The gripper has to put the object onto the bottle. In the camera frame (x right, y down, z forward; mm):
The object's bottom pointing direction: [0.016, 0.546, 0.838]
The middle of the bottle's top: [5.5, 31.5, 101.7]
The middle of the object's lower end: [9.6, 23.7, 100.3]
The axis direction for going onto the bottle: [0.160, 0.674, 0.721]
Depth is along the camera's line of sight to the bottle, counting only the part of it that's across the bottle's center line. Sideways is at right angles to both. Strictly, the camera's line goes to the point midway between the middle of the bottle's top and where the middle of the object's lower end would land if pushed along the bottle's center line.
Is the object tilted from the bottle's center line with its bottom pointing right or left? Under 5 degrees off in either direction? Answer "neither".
left
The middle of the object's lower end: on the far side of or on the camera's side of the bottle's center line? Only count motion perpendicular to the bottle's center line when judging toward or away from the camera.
far side
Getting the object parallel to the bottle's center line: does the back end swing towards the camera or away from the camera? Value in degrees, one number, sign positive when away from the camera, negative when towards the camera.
11
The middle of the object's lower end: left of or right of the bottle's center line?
right
